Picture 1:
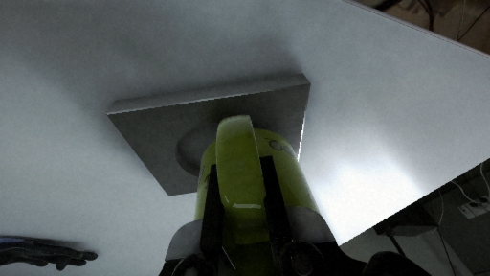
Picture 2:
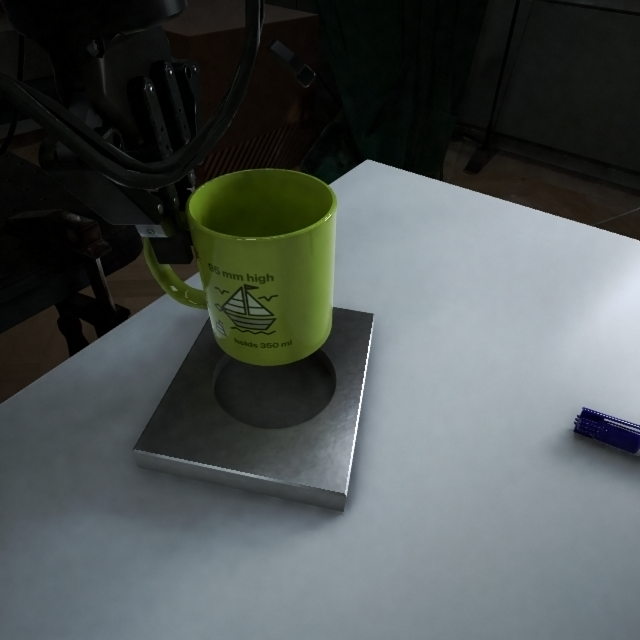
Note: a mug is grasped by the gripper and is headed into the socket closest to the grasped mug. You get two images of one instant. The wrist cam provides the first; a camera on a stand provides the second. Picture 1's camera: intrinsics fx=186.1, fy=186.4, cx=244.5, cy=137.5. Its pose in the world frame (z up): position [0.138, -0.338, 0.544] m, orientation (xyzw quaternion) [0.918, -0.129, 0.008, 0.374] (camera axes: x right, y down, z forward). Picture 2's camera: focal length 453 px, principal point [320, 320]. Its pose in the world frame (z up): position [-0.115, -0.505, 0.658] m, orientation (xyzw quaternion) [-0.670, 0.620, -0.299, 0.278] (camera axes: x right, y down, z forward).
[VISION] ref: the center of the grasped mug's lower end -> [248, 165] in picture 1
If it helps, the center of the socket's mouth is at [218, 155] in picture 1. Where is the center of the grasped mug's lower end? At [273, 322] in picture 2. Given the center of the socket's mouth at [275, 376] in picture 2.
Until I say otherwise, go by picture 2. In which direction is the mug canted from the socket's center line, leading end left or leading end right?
Right

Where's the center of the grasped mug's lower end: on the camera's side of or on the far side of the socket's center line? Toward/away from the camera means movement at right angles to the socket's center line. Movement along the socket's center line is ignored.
Far side

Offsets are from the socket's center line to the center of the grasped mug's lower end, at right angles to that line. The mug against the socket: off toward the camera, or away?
away

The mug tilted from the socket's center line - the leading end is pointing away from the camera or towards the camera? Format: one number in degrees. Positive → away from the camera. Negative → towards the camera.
0

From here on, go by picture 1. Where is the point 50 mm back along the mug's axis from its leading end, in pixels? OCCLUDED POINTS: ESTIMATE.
[255, 219]

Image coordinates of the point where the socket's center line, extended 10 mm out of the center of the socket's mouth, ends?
[219, 163]

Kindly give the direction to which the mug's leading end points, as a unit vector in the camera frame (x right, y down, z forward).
[-0.09, -0.64, 0.76]

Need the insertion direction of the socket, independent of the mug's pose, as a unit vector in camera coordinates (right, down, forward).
[-0.11, -0.68, 0.72]

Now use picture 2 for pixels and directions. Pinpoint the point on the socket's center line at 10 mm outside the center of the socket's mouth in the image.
[274, 367]

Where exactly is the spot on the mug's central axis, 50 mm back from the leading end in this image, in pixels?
[267, 264]

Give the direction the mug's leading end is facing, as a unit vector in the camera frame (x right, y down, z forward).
[0.00, 0.74, 0.67]

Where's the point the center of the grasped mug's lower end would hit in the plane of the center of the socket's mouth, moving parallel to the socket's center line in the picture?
[273, 346]

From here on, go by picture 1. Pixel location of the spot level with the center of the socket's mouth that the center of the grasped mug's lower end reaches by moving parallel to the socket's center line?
[245, 145]
